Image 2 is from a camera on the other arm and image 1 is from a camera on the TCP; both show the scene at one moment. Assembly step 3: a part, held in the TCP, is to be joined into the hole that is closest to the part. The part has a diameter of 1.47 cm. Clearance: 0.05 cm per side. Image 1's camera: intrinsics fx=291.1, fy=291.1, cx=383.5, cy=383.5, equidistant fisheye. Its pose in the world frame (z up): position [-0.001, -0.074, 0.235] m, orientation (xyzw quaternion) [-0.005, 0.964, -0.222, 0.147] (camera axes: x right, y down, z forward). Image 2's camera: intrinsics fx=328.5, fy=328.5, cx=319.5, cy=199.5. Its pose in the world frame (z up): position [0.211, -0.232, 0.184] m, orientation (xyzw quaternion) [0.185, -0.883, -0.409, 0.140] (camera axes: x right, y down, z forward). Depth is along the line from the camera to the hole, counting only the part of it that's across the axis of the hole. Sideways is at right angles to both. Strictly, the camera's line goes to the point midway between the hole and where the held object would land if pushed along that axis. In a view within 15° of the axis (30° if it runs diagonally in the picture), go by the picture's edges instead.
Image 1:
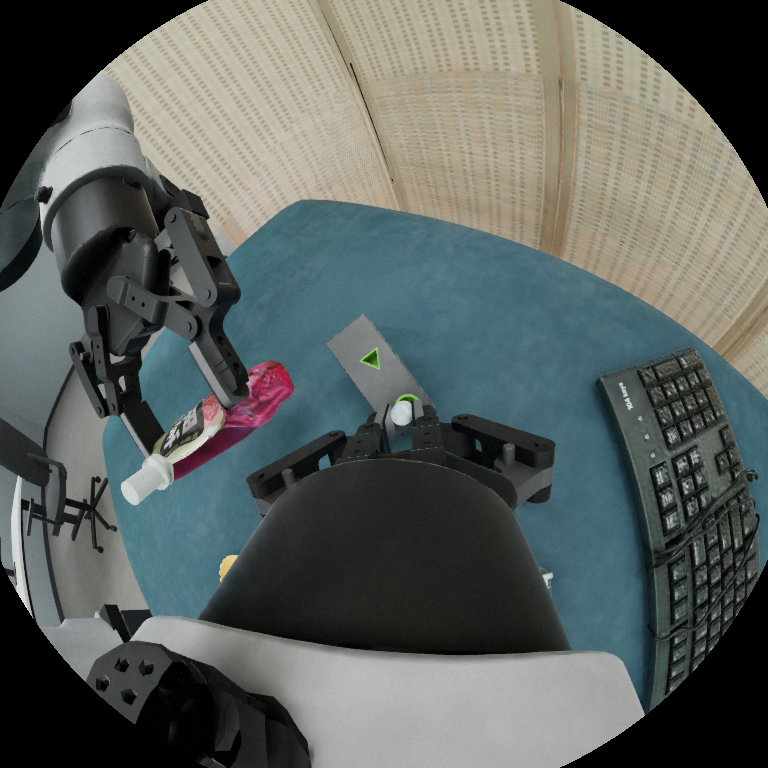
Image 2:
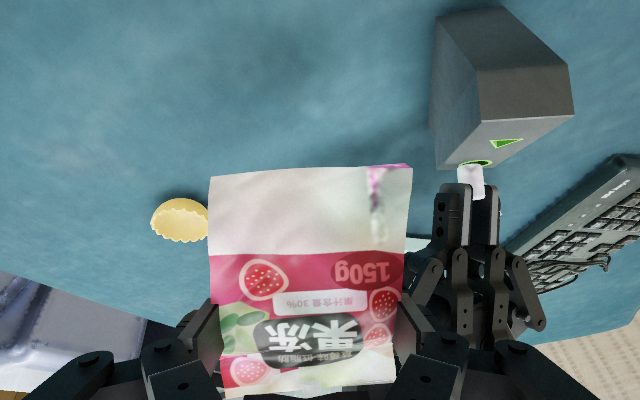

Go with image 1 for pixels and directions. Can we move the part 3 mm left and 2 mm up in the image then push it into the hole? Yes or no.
No. That move goes the wrong way. Move the part 3 mm right and 2 mm up in the image. Then guide it straight in.
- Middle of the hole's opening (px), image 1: (408, 407)
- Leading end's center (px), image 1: (403, 410)
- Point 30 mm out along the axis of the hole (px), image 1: (406, 413)
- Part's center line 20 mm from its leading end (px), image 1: (401, 414)
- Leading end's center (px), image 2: (469, 166)
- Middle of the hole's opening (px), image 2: (475, 164)
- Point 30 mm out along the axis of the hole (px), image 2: (479, 210)
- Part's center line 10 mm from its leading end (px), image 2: (470, 181)
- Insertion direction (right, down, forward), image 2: [-0.02, -0.99, 0.15]
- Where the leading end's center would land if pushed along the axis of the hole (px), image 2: (468, 164)
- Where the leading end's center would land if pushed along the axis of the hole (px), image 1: (403, 410)

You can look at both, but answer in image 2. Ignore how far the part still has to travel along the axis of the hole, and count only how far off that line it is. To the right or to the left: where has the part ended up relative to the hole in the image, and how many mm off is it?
To the left, 4 mm

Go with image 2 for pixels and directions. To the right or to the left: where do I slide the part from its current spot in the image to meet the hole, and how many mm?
To the right, 4 mm
